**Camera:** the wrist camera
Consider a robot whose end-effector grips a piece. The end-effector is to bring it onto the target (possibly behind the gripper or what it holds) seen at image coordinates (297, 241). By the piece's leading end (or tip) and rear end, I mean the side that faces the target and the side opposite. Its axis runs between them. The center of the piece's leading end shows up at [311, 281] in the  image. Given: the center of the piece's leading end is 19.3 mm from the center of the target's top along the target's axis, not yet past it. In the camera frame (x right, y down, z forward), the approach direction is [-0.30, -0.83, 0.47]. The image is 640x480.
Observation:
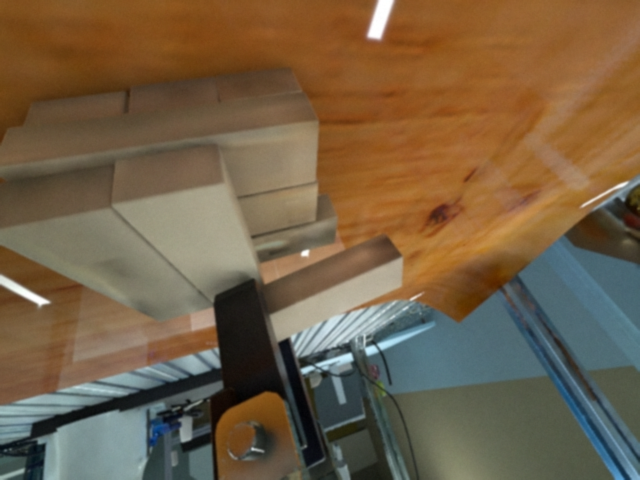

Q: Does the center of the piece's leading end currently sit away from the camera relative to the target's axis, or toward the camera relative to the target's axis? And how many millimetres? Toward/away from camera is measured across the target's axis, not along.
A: Away, 4.1 mm
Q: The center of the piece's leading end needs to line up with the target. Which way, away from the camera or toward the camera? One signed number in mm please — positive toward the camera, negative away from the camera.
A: 4.1
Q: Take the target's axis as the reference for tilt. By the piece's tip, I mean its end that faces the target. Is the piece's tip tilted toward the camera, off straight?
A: No.
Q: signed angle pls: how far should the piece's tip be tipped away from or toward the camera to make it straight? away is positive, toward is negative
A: -14°
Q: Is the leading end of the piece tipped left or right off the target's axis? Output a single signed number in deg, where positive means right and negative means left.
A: -4
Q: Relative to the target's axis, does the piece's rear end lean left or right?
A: Right
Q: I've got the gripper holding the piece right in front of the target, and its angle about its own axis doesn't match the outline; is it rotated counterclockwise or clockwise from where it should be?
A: It's rotated 9° counterclockwise from where it should be.
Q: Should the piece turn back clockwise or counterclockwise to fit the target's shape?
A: clockwise
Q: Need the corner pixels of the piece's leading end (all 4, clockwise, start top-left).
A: [219, 303], [385, 231], [386, 263], [244, 325]
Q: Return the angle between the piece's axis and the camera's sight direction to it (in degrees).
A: 56°
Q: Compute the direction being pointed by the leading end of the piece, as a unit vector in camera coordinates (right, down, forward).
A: [-0.34, -0.67, 0.66]
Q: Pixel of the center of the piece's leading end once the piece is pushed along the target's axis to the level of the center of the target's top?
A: [299, 245]
